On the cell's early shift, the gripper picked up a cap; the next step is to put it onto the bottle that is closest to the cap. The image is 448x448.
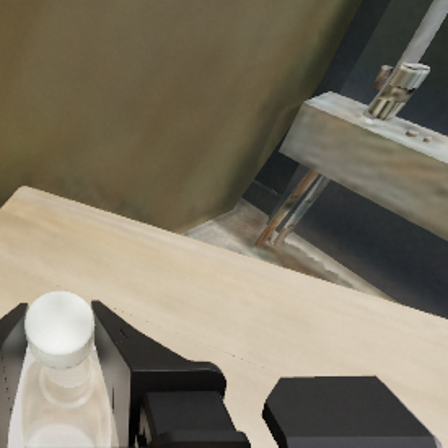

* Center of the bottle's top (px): [67, 363]
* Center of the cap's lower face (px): [61, 338]
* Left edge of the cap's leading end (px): [28, 336]
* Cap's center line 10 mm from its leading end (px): [60, 329]
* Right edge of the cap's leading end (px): [94, 340]
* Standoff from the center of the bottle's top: 12.8 mm
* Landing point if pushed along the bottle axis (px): [60, 350]
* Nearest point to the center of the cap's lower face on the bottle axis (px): [68, 350]
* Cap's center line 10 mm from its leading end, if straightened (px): [61, 327]
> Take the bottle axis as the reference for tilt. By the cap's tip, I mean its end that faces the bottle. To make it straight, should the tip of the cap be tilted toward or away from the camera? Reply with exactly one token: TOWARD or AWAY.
TOWARD
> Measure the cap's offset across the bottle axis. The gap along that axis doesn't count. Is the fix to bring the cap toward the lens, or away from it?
Toward the lens, 6.3 mm.
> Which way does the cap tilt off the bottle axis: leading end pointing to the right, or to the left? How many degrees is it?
3° right
